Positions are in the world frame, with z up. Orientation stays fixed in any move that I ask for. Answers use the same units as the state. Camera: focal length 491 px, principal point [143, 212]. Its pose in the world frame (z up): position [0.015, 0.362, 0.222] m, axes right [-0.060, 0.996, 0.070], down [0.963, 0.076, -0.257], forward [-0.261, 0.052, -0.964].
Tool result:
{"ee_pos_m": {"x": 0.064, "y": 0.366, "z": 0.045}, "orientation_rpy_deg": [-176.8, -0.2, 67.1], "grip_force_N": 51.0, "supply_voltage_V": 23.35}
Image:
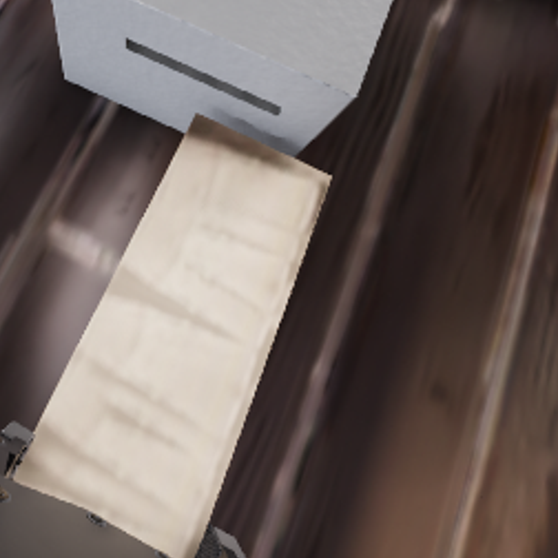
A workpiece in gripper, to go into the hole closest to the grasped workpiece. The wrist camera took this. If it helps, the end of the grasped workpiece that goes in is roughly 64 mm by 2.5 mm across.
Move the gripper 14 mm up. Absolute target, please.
{"x": 0.064, "y": 0.366, "z": 0.059}
